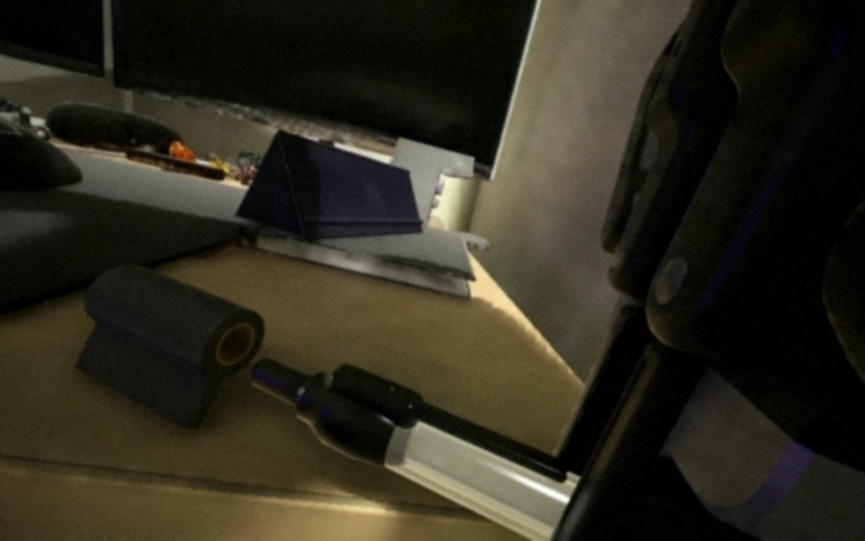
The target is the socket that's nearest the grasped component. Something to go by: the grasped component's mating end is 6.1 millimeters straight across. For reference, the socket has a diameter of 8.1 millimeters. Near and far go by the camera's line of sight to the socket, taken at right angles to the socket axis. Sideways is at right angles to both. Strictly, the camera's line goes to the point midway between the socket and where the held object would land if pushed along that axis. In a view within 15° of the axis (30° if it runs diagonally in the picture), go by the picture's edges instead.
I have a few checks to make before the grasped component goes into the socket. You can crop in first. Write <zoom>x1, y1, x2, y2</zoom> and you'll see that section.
<zoom>90, 240, 340, 490</zoom>
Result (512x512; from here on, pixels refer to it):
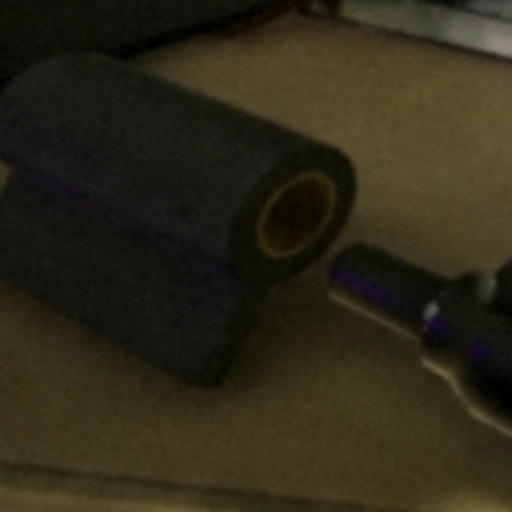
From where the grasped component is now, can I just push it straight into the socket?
Not yet. Shift the grasped component 3 mm up in the image. Then guide it straight in.
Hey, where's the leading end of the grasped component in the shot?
(341, 264)
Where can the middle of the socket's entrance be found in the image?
(298, 214)
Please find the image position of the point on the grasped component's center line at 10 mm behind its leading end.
(421, 302)
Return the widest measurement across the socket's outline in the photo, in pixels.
87
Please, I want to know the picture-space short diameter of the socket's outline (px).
53
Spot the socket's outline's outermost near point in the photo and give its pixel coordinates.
(273, 202)
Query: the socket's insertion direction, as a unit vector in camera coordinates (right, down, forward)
[-0.92, -0.28, 0.26]
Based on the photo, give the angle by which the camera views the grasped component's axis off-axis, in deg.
55
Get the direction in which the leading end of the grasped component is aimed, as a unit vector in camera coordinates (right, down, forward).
[-0.92, -0.28, 0.27]
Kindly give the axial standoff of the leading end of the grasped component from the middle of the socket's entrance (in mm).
8
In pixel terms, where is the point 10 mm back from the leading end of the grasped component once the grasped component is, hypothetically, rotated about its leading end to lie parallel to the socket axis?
(421, 301)
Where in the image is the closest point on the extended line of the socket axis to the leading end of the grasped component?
(354, 239)
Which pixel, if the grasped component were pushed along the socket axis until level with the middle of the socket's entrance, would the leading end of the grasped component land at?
(285, 239)
